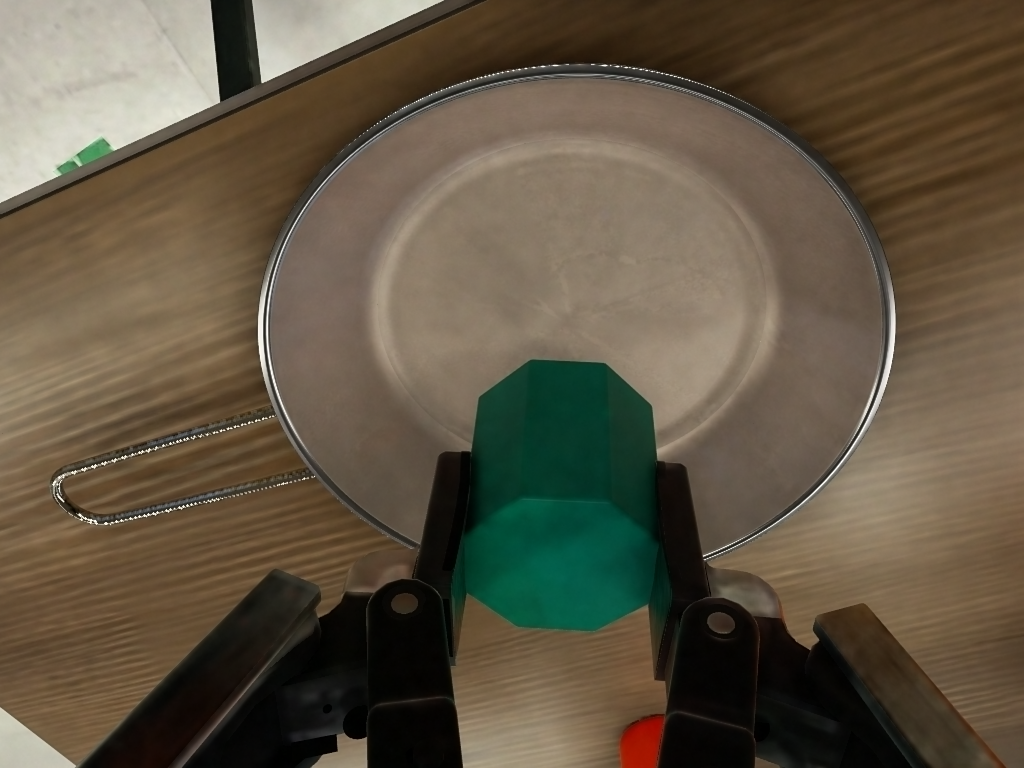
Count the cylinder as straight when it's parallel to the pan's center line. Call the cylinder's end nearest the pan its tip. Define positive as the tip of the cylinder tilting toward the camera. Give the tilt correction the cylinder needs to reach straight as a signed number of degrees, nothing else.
-2
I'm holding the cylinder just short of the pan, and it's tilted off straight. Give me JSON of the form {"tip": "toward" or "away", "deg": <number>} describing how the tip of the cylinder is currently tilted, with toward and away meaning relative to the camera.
{"tip": "toward", "deg": 2}
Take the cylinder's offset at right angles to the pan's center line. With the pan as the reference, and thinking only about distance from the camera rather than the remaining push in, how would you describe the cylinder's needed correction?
Closer to the camera
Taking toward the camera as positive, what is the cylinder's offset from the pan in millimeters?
-9 mm
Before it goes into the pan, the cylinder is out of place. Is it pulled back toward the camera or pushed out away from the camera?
Pushed out
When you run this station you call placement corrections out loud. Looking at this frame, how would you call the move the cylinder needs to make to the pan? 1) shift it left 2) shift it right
2
